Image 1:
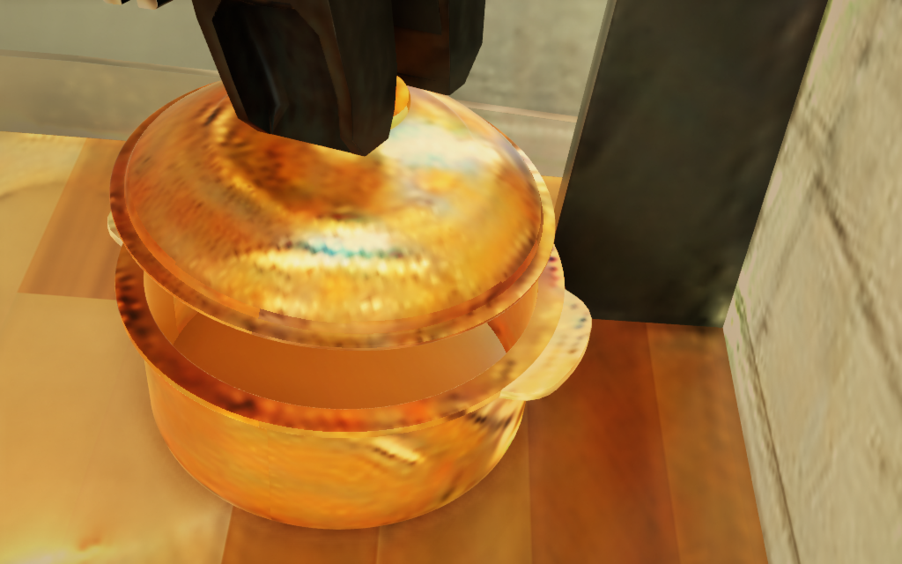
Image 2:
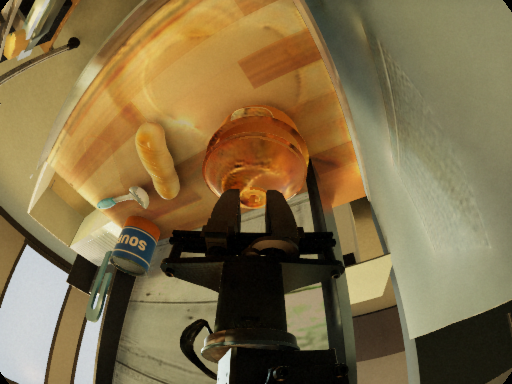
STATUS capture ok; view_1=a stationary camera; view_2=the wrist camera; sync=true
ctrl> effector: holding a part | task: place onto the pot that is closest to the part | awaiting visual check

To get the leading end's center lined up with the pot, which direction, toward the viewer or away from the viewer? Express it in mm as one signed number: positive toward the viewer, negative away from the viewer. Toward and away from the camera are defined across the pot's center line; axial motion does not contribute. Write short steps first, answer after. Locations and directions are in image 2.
Image 2: leading end at (254, 175), pot at (256, 162)
Image 1: leading end at (338, 194), pot at (343, 264)
Let g be the gap along the axis, d the offset away from image 2's camera, and s the offset to the right in image 2
s ≈ -1.3 mm
In image 2 it looks 10.4 mm out along the axis: 0.61 g + 0.79 d = 10.4
In image 1 it looks 13.3 mm out along the axis: 0.76 g - 0.39 d + 0.52 s = 13.3
Solving: g = 18.0 mm, d = -0.7 mm
So: -0.7
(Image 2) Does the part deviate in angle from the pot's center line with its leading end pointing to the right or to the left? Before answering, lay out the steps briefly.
Leading end at (254, 175)
20 mm back along its center line: (254, 195)
If it were straight, that would be at (253, 193)
The difference has a component of 0.8 px to the right
At about 1.36 px/mm, that's 0.8 / 1.36 = 0.6 mm
Its back end leans asin(0.6 / 20) = 2° that way, so its leading end points to the left
So: left
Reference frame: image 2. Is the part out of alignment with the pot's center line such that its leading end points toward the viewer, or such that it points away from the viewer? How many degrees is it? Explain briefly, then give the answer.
If it were straight, the part would be seen about 41° from end-on
It's seen about 45° from end-on
Its back end leans 45 - 41 = 4° away from the viewer, so its leading end points toward the viewer
So: toward, 4°
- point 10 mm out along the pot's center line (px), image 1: (344, 225)
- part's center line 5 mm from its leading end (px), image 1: (340, 173)
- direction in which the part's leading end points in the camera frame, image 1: [-0.15, 0.74, 0.66]
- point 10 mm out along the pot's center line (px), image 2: (256, 170)
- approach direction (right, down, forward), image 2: [0.04, -0.71, 0.70]
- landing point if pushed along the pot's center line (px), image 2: (255, 162)
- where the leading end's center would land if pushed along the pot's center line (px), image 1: (336, 266)
